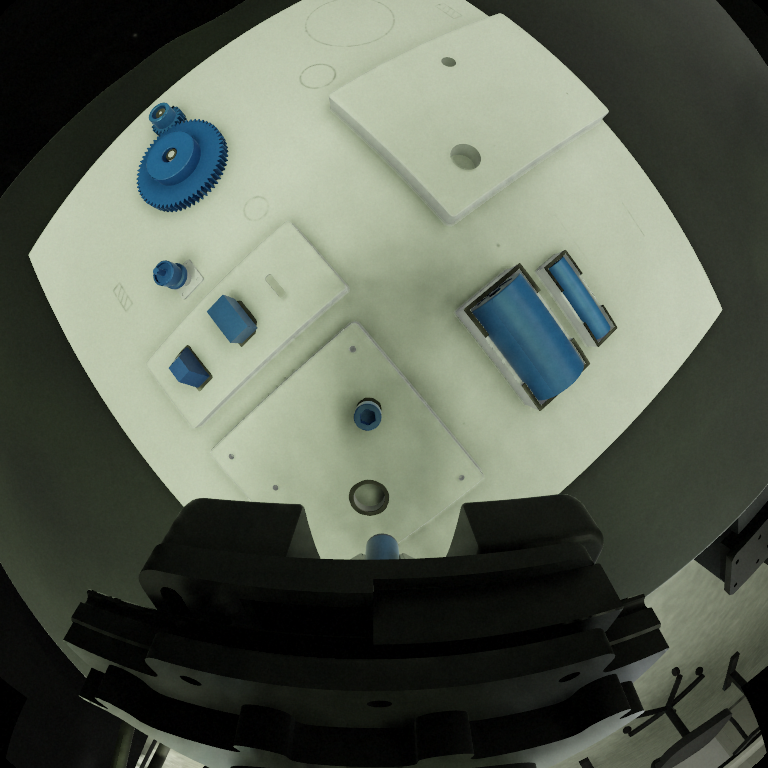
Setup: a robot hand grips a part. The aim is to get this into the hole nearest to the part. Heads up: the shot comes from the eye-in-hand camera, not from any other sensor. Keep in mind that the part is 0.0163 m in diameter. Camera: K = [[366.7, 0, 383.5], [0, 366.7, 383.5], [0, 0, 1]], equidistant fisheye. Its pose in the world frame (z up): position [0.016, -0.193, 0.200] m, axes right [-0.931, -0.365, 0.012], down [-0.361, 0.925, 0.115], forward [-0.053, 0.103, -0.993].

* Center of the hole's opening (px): (369, 498)
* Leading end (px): (382, 547)
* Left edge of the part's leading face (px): (365, 547)
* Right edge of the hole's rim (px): (385, 498)
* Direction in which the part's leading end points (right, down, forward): [-0.01, -0.02, 1.00]
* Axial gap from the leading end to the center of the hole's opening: 24.3 mm

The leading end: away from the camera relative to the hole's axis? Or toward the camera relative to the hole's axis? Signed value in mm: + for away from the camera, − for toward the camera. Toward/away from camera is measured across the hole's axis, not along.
16.6

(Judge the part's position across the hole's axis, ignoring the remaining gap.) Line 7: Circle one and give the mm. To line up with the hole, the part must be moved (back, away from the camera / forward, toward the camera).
Forward, toward the camera, 16.6 mm

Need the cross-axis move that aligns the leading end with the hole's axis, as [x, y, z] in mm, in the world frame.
[12.4, -13.2, 0.0]

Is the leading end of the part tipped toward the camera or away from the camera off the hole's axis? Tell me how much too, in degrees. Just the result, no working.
Away, 5°

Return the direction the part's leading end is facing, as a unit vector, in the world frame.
[-0.03, 0.09, -1.00]

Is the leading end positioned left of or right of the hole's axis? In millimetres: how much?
Right, 7.2 mm

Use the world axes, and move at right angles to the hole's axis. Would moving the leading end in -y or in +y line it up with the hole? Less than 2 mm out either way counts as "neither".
-y
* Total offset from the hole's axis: 18.1 mm
